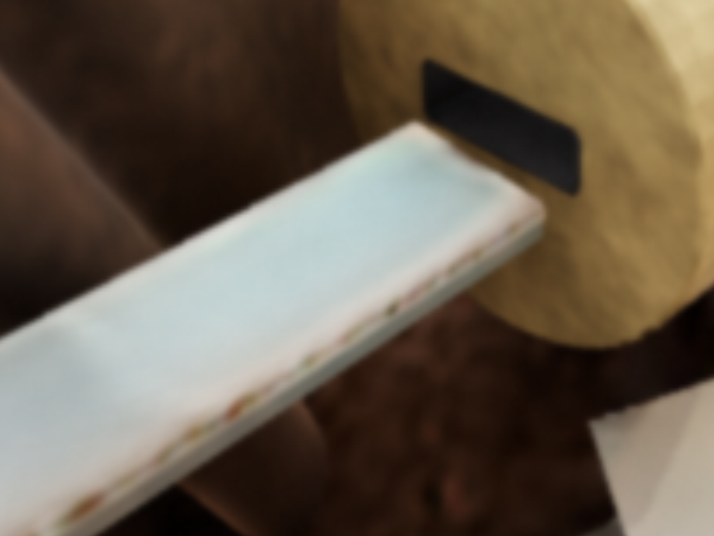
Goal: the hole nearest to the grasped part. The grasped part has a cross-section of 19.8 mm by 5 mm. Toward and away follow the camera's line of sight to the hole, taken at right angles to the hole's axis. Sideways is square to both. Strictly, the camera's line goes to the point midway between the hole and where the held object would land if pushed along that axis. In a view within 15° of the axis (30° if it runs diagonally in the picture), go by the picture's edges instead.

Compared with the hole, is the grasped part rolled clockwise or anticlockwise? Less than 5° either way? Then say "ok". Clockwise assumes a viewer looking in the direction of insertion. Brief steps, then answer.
Across its leading end, its midline runs from [409, 136] to [543, 224]
Matched to the hole, that would run from [409, 145] to [544, 215]
So it's rolled about 7° clockwise
So: clockwise
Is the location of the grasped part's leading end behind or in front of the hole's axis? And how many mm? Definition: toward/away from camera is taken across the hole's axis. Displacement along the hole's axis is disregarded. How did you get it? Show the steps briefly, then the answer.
Leading end at [473, 178], hole at [497, 125]
Gap along the axis ≈ 9.2 mm
Pushed straight in, it lands at [532, 144]
Its miss has a component of 20.5 px toward the viewer
Scale that way ≈ 5.49 px/mm
Offset = 20.5 / 5.49 = 3.7 mm
So: 3.7 mm in front
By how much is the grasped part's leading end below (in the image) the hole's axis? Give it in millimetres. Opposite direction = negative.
3.8
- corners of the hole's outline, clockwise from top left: [427, 61], [574, 131], [573, 194], [429, 119]
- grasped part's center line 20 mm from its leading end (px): [331, 262]
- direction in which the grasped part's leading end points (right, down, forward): [0.68, -0.34, 0.65]
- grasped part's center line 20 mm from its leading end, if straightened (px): [329, 263]
